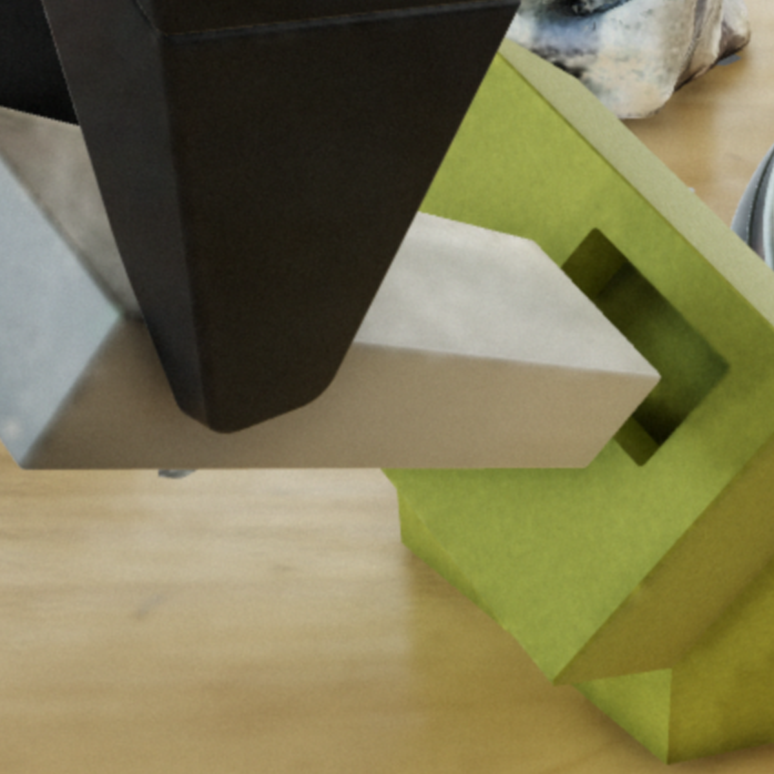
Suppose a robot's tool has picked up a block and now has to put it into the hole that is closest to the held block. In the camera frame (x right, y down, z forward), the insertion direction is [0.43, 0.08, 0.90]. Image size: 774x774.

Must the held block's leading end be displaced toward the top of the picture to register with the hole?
Yes
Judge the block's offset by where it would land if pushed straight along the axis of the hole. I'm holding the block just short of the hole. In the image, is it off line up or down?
down
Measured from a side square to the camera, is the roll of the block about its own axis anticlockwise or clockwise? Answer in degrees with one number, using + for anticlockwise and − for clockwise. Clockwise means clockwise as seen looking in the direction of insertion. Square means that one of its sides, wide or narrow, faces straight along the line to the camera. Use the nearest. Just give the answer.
-36
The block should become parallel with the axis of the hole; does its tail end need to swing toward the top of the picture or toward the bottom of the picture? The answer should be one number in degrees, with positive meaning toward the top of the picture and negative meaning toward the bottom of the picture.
3
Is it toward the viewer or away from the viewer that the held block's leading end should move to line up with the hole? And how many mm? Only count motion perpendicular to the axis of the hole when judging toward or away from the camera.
0 mm
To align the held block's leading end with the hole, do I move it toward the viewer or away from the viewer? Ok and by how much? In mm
0 mm
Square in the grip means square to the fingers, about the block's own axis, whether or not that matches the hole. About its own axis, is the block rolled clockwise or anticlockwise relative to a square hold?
Clockwise
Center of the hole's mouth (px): [617, 345]
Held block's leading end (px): [559, 353]
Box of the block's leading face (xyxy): [462, 237, 664, 471]
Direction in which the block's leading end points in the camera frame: [0.45, 0.02, 0.89]
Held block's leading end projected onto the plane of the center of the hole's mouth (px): [611, 365]
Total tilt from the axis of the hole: 3°
